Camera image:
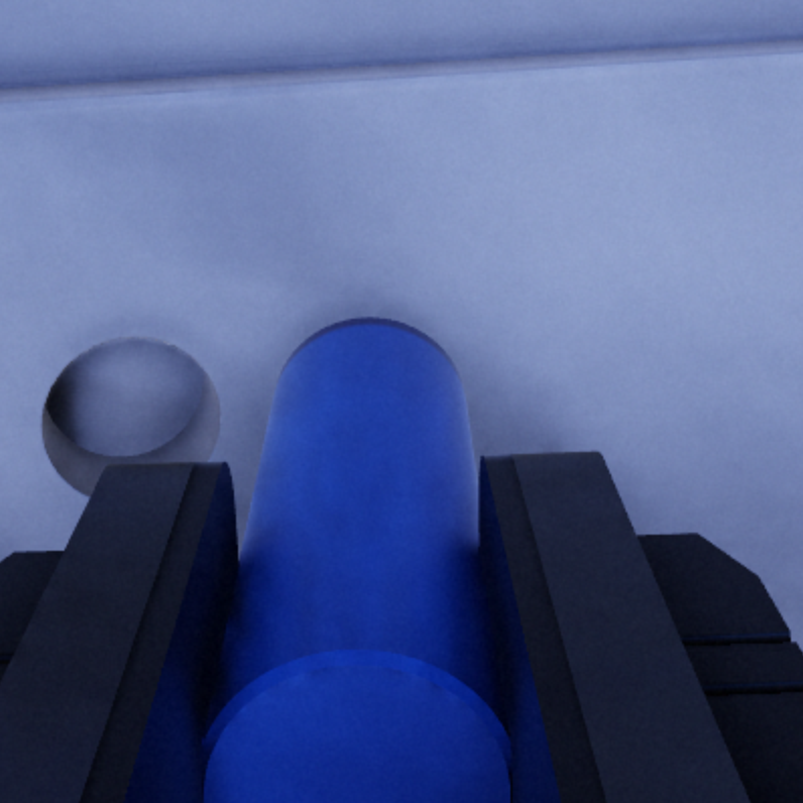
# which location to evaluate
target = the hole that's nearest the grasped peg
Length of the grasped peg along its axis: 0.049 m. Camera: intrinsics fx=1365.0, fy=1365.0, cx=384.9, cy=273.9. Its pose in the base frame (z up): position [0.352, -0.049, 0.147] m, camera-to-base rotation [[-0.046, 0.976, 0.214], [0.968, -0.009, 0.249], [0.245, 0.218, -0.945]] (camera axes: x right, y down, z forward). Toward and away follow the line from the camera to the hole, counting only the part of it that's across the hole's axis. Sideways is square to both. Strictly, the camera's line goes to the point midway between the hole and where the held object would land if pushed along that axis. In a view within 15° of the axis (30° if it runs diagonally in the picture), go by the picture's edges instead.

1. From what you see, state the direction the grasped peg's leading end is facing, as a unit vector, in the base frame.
[-0.08, 0.24, -0.97]

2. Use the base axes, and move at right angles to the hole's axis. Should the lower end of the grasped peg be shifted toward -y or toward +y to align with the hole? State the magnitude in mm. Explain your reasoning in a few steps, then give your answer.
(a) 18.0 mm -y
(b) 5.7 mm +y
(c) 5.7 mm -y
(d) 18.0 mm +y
Move to the right ≈ -19.6 mm, along [-0.42, 0.91, 0.00]
Move away from the viewer ≈ -0.3 mm, along [0.91, 0.42, 0.00]
y: -19.6 × 0.91 + -0.3 × 0.42 = -18.0 mm
=> a

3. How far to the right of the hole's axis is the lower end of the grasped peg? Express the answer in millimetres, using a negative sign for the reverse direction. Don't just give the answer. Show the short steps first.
Leading end at (369,406), hole at (132,423)
Gap along the axis ≈ 21.4 mm
Pushed straight in, it lands at (318,339)
Its miss has a component of 203.8 px to the right
Scale that way ≈ 10.38 px/mm
Offset = 203.8 / 10.38 = 19.6 mm
=> 19.6

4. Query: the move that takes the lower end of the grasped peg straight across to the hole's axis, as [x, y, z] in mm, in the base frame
[8.0, -17.9, 0.0]

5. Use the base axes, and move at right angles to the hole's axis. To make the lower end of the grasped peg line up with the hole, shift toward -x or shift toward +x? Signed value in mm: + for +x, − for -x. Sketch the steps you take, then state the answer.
Move to the right ≈ -19.6 mm, along [-0.42, 0.91, 0.00]
Move away from the viewer ≈ -0.3 mm, along [0.91, 0.42, 0.00]
x: -19.6 × -0.42 + -0.3 × 0.91 = 8.0 mm
=> 8.0

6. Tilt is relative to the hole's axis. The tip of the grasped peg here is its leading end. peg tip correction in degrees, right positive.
-15

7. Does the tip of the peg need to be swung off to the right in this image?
No.

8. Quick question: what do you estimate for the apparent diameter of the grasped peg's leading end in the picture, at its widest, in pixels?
193 px

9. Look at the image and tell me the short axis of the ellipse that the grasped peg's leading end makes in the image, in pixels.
178 px

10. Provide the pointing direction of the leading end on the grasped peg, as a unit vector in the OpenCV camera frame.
[0.00, -0.29, 0.96]

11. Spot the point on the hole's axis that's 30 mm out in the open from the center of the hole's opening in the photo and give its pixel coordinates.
(160,550)
